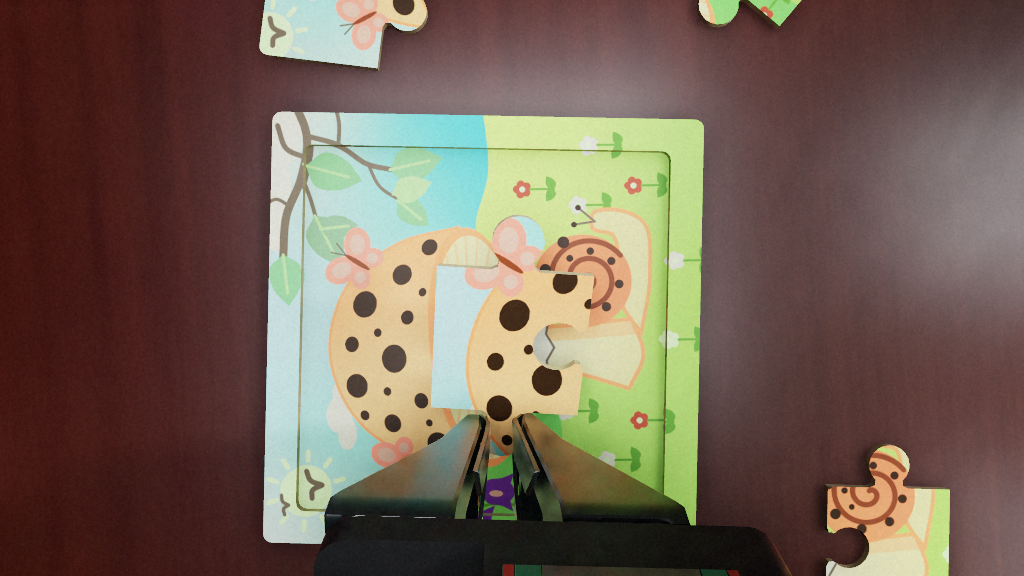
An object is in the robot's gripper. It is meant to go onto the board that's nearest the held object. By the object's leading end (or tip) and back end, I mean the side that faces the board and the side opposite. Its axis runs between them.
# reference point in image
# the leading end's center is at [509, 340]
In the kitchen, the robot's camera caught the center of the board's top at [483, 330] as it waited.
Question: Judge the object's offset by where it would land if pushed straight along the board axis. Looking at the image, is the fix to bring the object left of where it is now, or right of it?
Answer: The fix is to bring it left.
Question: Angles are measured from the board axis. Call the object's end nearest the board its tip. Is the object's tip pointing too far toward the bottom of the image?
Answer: No
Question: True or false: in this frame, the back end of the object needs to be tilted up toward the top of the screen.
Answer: True
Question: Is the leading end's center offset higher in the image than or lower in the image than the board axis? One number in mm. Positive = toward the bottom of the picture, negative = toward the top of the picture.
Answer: -0.1
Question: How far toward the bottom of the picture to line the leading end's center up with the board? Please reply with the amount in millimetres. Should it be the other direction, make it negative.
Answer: +0.1
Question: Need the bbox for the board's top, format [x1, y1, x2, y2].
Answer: [297, 144, 670, 518]
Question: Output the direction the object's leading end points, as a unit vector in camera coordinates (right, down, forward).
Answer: [-0.03, -0.31, 0.95]
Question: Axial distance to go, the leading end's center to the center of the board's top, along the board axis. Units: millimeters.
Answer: Hard to tell when looking along the axis: roughly 32 to 54 mm. A look from the side would settle it.
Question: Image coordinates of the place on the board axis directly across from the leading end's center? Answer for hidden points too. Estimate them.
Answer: [475, 340]
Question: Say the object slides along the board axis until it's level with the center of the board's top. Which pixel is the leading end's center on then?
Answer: [511, 330]
